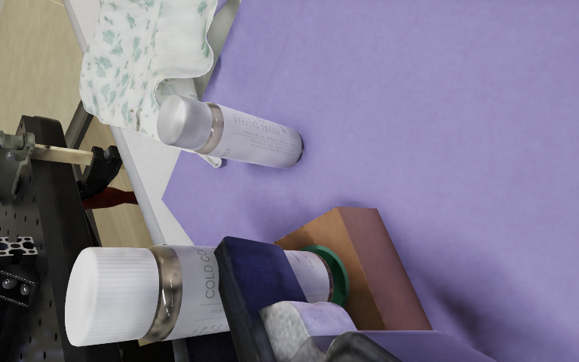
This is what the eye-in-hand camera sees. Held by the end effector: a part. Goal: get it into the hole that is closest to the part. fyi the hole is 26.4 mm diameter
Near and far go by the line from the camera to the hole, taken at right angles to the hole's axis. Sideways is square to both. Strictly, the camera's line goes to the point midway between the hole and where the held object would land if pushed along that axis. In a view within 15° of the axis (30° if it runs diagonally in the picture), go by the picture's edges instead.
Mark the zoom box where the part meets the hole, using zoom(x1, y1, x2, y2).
zoom(70, 12, 420, 362)
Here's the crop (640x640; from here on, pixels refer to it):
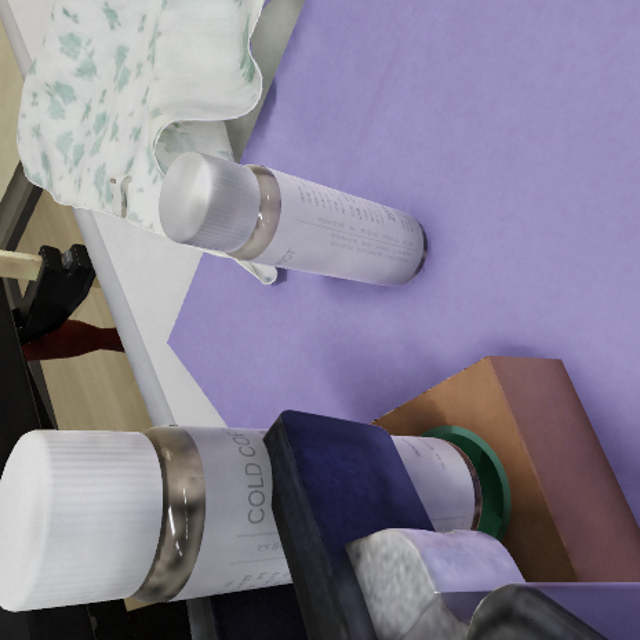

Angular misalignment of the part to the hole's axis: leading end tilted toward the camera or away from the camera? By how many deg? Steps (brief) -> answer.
If it were straight, the part would be seen about 37° from end-on
It's seen about 42° from end-on
Its rear end leans 42 - 37 = 5° away from the camera, so its leading end points toward the camera
=> toward, 5°

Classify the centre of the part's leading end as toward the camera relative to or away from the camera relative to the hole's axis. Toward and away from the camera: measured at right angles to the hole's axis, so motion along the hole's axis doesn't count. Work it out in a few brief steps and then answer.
Leading end at (440, 497), hole at (451, 494)
Gap along the axis ≈ 8.4 mm
Pushed straight in, it lands at (463, 491)
Its miss has a component of 12.5 px toward the camera
Scale that way ≈ 3.74 px/mm
Offset = 12.5 / 3.74 = 3.3 mm
=> toward
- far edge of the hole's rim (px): (406, 505)
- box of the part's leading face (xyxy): [400, 439, 485, 557]
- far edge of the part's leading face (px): (401, 507)
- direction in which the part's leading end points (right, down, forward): [0.71, 0.17, 0.69]
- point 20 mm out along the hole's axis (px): (392, 508)
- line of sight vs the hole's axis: 36°
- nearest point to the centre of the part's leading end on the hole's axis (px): (428, 500)
